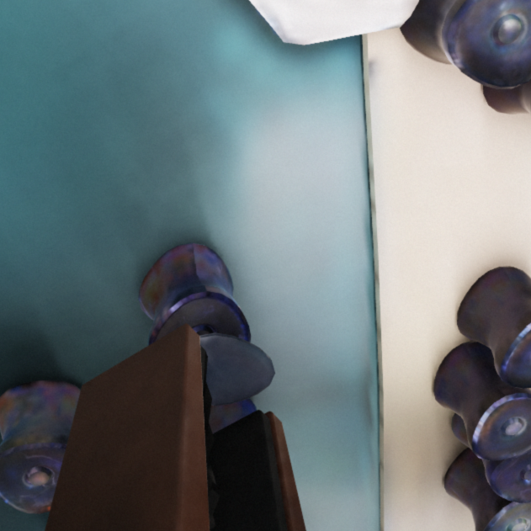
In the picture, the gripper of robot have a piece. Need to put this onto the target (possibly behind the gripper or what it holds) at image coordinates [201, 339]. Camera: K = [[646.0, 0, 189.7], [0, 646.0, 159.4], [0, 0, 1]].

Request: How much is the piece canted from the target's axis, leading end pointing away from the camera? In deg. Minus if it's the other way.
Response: -2.2
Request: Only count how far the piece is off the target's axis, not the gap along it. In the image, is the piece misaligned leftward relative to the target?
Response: No
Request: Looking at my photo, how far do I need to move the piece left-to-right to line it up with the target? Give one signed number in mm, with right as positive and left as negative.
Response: -2.8 mm
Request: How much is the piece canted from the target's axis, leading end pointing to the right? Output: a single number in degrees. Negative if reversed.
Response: +12.0
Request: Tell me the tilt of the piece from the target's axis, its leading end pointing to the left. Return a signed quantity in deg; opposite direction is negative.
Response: -12.0
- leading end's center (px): (223, 368)
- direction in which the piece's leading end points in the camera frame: [0.03, -0.49, 0.87]
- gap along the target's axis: 9.8 mm
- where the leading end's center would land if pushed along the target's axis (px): (213, 337)
